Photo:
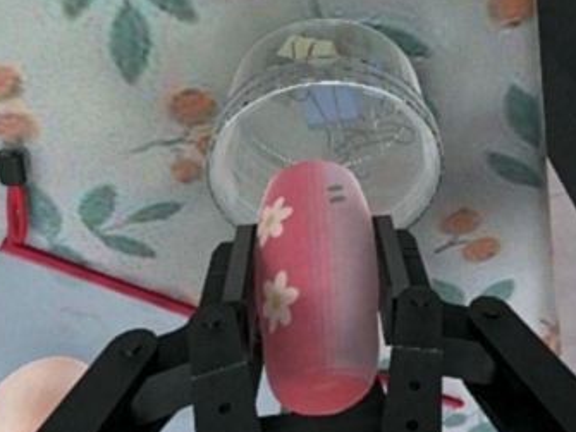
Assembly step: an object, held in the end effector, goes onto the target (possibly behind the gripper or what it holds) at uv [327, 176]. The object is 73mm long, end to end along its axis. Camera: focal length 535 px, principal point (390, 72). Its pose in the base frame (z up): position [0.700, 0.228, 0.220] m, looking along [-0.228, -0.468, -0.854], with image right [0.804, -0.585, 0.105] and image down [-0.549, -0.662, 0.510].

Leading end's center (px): (312, 188)
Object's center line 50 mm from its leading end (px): (320, 323)
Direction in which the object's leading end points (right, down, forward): [-0.16, -0.66, 0.74]
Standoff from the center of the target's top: 13.1 mm
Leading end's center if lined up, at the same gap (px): (327, 199)
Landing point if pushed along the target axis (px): (313, 165)
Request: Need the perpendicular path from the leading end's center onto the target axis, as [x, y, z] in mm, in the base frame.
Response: [0.8, -8.0, 0.0]
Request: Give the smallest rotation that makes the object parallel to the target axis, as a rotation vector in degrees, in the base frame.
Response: [-11, 4, 0]
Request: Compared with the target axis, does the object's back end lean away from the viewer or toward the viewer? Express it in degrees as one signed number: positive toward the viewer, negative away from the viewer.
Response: -11
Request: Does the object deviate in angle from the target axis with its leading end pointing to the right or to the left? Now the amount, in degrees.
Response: Left, 4 deg
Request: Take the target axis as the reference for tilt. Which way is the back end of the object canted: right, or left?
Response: It's canted right.
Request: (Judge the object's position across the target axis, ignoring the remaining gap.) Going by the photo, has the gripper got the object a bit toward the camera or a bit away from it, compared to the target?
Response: A bit toward the camera, 5.6 mm.
